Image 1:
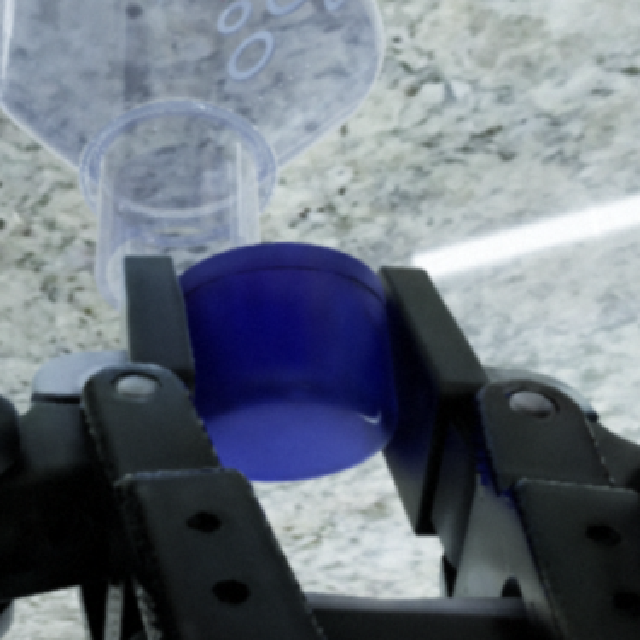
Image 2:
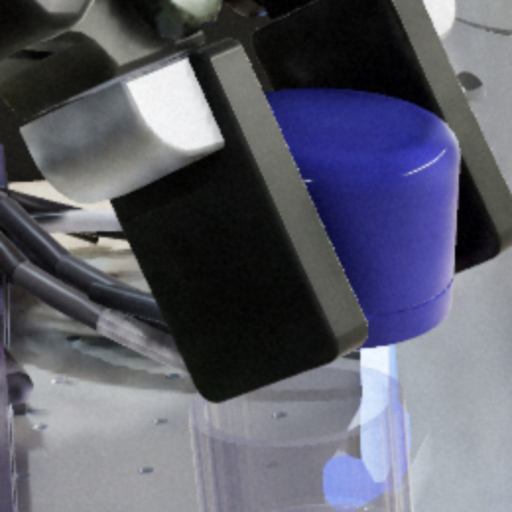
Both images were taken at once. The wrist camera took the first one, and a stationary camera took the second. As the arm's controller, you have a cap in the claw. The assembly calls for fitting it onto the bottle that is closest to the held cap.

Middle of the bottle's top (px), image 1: [178, 276]
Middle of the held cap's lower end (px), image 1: [272, 303]
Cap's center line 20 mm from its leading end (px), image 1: [282, 430]
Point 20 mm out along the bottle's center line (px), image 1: [179, 385]
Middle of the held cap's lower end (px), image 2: [320, 297]
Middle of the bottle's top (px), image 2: [296, 402]
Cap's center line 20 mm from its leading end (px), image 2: [328, 139]
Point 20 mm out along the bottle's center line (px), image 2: [281, 239]
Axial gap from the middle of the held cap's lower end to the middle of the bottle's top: 7.7 mm
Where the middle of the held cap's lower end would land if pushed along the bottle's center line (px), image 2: [325, 357]
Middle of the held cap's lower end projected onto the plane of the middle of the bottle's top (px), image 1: [269, 262]
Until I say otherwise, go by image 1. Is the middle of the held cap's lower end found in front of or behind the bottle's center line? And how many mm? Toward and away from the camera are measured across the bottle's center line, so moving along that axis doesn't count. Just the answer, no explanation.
In front, 2.3 mm
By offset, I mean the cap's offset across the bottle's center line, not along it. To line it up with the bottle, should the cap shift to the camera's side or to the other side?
the other side
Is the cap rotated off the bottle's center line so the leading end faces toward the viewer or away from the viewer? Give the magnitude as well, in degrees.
Toward, 7.9 degrees
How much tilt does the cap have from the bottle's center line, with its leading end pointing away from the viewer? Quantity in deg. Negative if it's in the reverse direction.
-7.9
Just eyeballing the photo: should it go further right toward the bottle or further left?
It should go further left.
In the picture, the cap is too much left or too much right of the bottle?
Too much right
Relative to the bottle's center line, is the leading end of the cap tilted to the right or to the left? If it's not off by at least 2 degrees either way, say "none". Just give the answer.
none
